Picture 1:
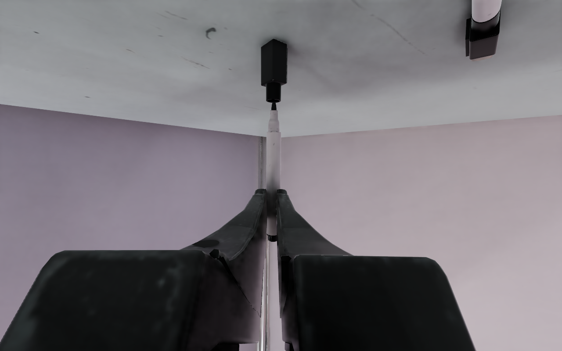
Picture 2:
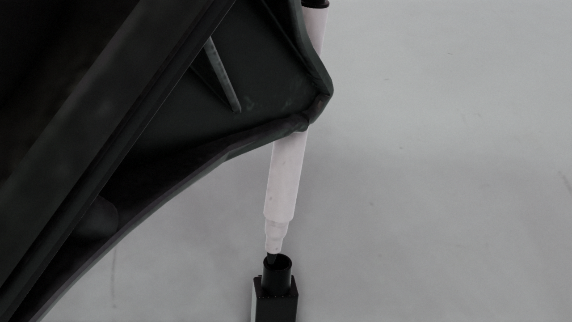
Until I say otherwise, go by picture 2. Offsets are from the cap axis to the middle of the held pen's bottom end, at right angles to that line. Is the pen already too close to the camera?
Yes
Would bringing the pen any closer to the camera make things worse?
Yes
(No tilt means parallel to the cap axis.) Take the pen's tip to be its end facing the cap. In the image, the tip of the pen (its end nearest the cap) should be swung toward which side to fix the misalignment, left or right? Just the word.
right
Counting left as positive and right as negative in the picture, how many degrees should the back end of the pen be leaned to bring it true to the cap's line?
4°
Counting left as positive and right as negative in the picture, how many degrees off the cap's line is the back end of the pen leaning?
-4°
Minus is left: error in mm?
-2 mm
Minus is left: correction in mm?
2 mm
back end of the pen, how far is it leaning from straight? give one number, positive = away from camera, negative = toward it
+4°
